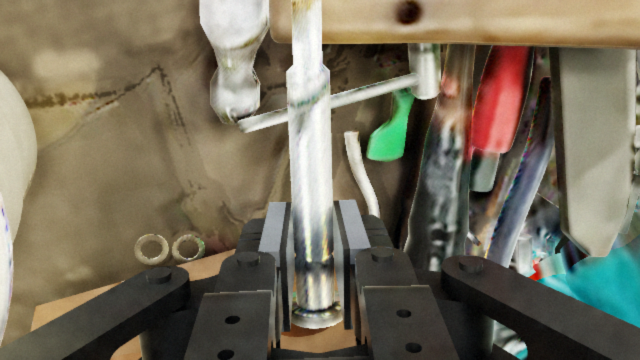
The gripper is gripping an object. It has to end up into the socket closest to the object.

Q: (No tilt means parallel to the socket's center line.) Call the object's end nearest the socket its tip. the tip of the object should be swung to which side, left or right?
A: right

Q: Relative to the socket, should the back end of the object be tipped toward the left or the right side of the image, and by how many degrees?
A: Toward the left side, 6 degrees

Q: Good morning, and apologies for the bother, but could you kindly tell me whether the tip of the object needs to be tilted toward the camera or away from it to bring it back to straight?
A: Away

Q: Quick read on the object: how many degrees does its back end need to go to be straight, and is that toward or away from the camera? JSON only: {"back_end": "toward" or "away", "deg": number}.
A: {"back_end": "toward", "deg": 2}

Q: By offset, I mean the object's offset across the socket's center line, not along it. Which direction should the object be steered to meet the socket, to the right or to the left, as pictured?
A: It should be steered to the left.

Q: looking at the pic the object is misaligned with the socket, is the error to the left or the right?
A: to the right

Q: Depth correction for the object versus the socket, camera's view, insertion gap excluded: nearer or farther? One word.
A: farther
